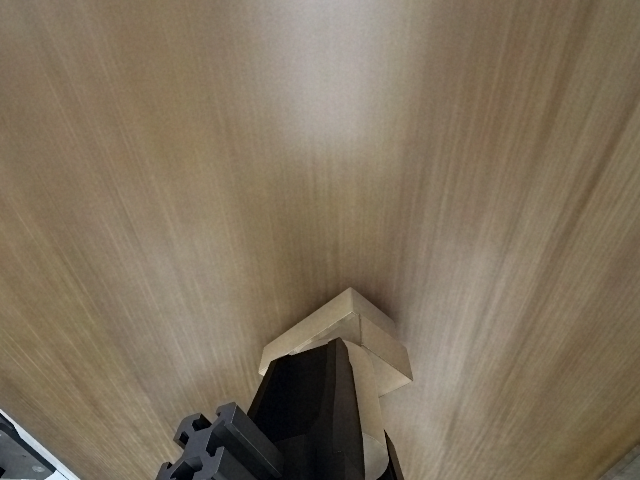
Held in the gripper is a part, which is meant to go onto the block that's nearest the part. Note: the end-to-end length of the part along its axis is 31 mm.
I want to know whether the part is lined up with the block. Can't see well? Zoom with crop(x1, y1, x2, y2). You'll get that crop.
crop(150, 150, 480, 480)
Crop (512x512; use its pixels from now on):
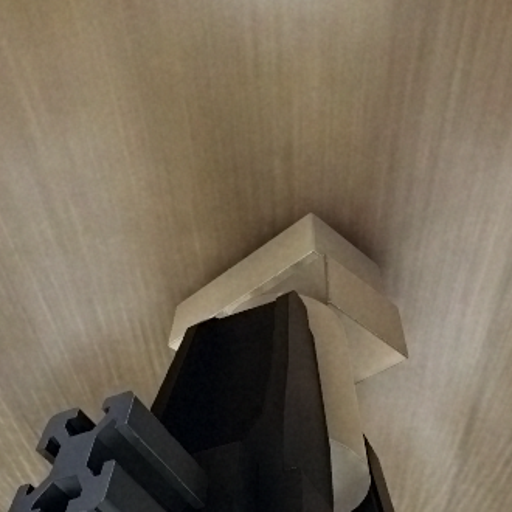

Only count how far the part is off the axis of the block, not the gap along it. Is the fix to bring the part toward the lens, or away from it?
Away from the lens, 21.9 mm.

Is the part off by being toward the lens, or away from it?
Toward the lens, 21.9 mm.

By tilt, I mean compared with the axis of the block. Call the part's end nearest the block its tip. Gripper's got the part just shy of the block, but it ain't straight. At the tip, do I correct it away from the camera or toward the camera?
Toward

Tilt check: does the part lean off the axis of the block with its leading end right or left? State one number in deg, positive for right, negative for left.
-1

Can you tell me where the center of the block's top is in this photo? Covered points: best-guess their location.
(282, 379)

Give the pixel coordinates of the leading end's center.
(284, 338)

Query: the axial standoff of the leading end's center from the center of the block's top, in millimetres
2.7

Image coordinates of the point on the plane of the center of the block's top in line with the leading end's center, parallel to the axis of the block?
(284, 327)
